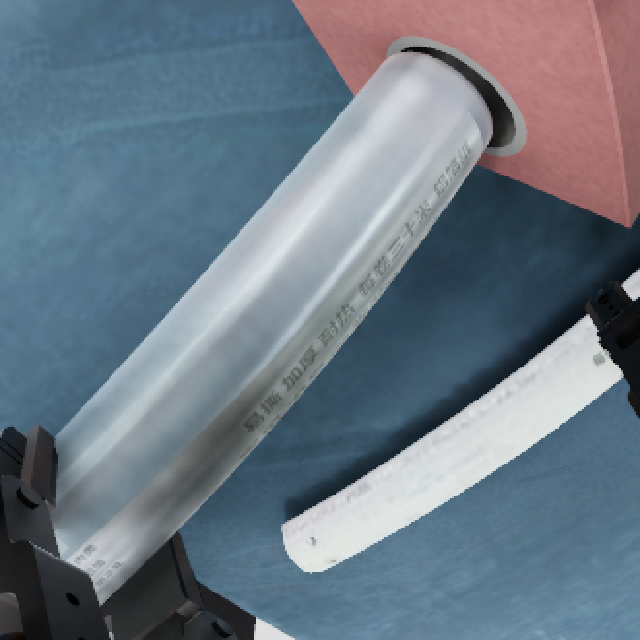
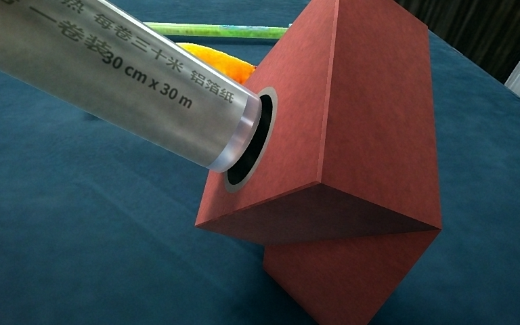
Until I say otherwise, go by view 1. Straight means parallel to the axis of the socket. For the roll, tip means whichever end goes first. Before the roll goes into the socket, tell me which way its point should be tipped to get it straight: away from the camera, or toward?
Toward
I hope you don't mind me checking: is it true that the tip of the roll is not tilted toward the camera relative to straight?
Yes
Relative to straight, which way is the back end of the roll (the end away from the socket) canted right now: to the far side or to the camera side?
Camera side
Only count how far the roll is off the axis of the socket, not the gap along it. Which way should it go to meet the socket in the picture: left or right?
Right
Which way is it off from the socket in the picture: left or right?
Left
